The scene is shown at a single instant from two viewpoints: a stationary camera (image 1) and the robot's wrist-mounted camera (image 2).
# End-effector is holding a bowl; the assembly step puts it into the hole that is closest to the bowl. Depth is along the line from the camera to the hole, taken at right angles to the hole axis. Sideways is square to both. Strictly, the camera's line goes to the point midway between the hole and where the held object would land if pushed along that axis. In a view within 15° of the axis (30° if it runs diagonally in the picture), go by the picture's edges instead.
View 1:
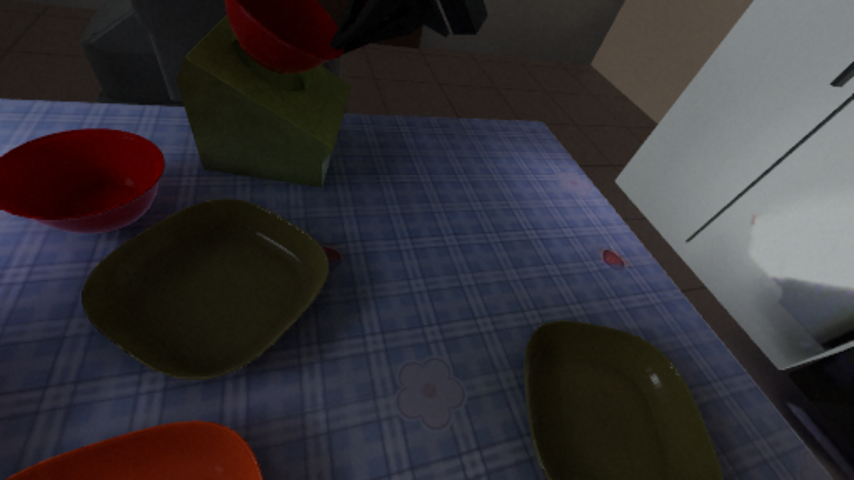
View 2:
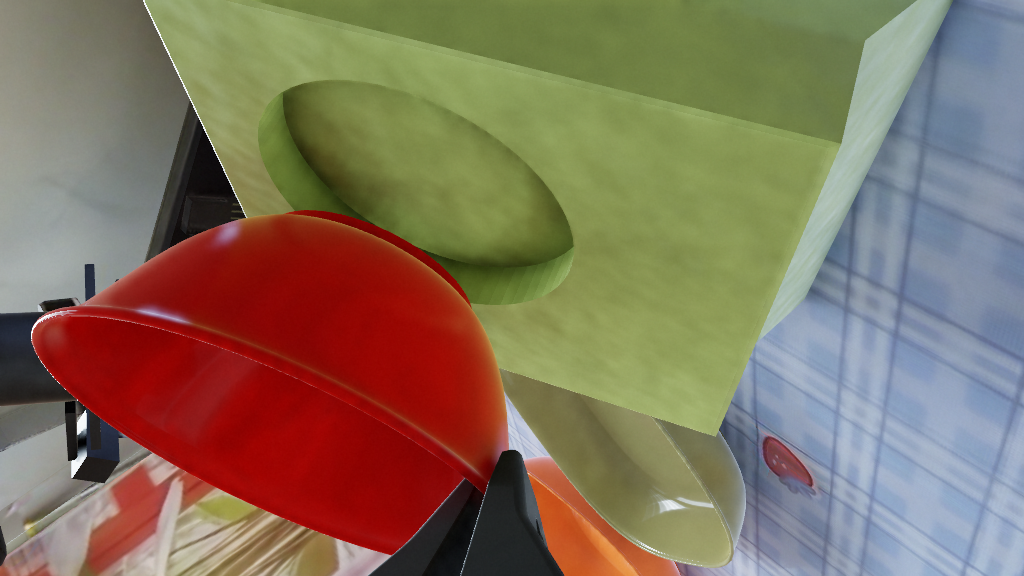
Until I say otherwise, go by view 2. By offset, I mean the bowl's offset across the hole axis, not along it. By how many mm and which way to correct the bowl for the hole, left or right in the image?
1.0 mm right
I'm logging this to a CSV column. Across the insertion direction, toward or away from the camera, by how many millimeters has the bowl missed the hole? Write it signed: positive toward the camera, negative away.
-17.1
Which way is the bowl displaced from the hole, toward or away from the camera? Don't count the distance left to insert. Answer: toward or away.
away
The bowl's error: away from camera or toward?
Away from the camera.
